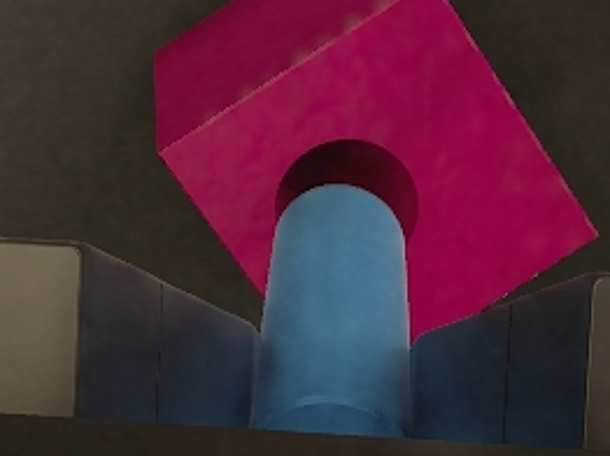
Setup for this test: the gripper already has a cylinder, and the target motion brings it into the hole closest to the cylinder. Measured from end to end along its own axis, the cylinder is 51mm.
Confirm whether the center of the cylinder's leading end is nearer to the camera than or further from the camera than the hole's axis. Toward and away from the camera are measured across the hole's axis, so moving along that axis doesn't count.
Nearer
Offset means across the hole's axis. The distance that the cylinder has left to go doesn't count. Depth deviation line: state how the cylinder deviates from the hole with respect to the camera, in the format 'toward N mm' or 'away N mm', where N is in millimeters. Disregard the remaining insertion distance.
toward 8.2 mm
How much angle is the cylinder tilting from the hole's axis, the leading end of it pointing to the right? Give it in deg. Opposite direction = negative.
+8
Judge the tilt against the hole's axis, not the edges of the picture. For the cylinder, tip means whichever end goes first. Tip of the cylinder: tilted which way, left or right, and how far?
8° to the right
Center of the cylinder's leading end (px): (339, 243)
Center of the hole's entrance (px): (347, 208)
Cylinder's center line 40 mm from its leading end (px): (333, 414)
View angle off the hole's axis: 23°
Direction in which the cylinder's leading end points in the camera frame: [0.05, -0.28, 0.96]
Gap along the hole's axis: 28.9 mm
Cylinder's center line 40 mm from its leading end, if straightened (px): (389, 403)
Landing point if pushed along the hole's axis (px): (314, 162)
